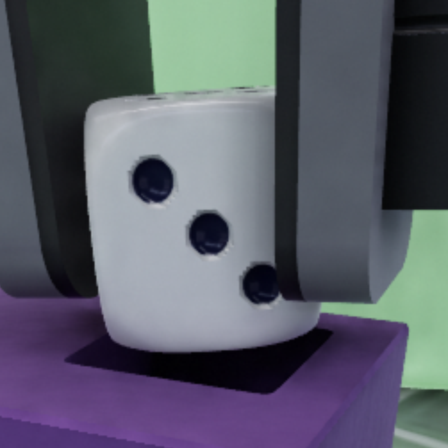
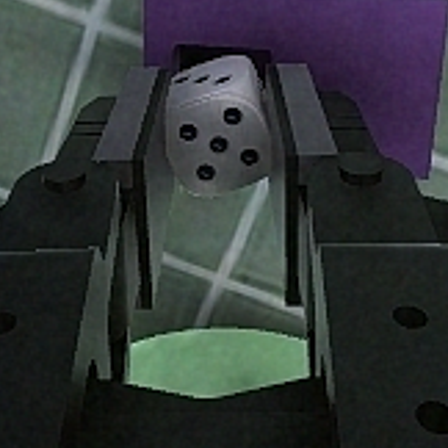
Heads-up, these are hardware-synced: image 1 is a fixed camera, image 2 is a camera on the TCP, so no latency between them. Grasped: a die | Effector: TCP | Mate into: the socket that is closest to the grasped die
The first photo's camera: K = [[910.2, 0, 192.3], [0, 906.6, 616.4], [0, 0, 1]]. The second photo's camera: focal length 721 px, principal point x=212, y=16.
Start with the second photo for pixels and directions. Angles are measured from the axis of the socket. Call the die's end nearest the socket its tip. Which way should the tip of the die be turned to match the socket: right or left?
Right

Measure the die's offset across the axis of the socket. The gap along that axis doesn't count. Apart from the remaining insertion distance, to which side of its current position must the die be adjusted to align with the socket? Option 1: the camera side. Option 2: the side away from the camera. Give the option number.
1

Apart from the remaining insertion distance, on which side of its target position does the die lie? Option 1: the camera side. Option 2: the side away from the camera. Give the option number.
2

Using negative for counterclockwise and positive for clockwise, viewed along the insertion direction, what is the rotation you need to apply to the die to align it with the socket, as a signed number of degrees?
+24°

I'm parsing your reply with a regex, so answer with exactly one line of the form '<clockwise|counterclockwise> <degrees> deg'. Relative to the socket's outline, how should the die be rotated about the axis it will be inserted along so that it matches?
clockwise 24 deg

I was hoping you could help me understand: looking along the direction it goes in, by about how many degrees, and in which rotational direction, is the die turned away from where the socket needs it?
24° counterclockwise

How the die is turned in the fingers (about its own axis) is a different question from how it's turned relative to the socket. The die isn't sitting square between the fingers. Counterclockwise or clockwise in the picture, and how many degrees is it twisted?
Counterclockwise, 20°

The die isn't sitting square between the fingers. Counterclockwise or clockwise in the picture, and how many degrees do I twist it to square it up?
Clockwise, 20°
